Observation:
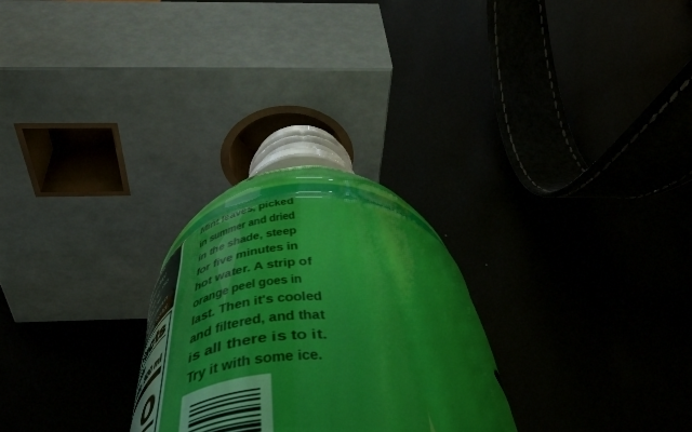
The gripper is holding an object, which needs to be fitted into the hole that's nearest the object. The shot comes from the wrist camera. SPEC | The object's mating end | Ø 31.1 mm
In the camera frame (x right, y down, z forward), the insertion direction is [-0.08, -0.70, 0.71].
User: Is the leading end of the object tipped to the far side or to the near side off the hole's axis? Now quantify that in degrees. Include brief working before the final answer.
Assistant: If it were straight, the object would be seen about 41° from end-on
It's seen about 31° from end-on
Its back end leans 41 - 31 = 10° to the near side, so its leading end points to the far side
Answer: Far side, 10°
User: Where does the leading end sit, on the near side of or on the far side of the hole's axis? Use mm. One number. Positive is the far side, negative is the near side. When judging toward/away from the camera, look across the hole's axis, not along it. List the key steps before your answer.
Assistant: Leading end at [300, 165], hole at [287, 159]
Gap along the axis ≈ 21.1 mm
Pushed straight in, it lands at [297, 117]
Its miss has a component of 40.8 px to the near side
Scale that way ≈ 2.59 px/mm
Offset = 40.8 / 2.59 = 15.8 mm
Answer: -15.8
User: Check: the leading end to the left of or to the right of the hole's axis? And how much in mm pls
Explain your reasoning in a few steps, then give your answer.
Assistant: Leading end at [300, 165], hole at [287, 159]
Gap along the axis ≈ 21.1 mm
Pushed straight in, it lands at [297, 117]
Its miss has a component of 12.3 px right
Scale that way ≈ 3.34 px/mm
Offset = 12.3 / 3.34 = 3.7 mm
Answer: Right, 3.7 mm
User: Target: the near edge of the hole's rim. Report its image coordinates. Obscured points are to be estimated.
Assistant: [284, 112]
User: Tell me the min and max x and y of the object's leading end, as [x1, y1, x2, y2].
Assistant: [254, 124, 346, 203]
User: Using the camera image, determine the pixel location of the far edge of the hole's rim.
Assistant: [290, 200]
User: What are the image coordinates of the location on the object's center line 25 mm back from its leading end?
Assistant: [303, 216]
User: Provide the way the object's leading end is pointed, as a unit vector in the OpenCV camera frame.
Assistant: [-0.07, -0.57, 0.82]
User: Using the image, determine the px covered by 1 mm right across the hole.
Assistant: 3.3
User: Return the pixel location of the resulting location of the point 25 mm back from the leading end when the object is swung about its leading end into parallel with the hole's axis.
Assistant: [304, 230]
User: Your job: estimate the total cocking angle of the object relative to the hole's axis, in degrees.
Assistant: 10°
